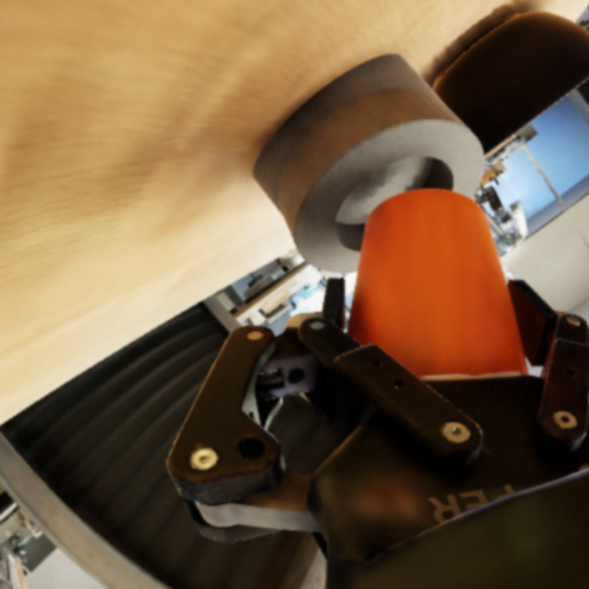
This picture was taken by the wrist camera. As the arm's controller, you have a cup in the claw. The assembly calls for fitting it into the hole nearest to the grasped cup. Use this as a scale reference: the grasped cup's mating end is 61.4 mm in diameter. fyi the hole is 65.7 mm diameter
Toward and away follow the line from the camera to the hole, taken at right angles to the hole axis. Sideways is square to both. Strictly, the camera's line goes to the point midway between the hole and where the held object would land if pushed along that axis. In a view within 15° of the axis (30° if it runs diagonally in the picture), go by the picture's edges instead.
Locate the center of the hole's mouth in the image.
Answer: (396, 208)

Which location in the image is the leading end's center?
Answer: (425, 221)

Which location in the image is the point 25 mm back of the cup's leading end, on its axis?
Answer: (429, 269)

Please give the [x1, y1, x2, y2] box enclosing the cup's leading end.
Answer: [368, 186, 482, 248]

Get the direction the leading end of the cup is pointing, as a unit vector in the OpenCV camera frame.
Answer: [0.04, -0.91, 0.41]

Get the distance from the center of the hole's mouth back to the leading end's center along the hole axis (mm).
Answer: 14.4

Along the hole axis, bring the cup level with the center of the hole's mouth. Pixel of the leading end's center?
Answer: (411, 199)

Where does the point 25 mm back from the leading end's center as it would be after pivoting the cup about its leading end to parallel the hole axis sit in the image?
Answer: (453, 262)

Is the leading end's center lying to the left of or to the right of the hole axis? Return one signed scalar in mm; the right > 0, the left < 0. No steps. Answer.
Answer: +8.4

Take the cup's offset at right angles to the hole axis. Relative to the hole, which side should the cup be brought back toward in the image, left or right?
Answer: Left

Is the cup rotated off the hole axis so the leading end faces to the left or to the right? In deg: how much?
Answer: 25° right

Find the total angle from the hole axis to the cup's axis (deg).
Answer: 26
